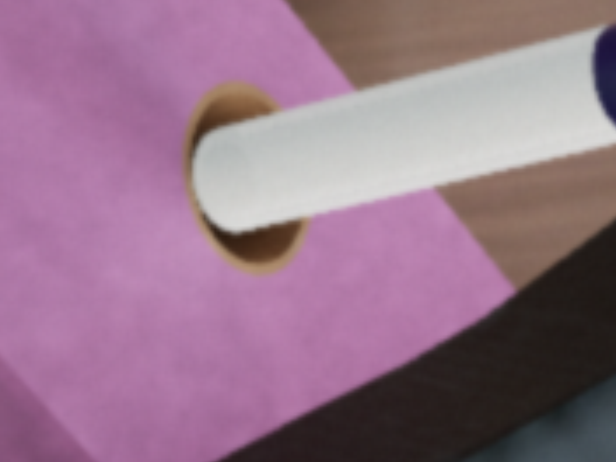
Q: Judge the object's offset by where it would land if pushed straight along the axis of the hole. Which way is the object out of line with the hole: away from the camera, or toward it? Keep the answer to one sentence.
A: It is out of line toward the camera.
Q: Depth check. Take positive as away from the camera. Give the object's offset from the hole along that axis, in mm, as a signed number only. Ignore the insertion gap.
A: -2.6
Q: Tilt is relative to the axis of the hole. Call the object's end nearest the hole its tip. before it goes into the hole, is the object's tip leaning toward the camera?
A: no
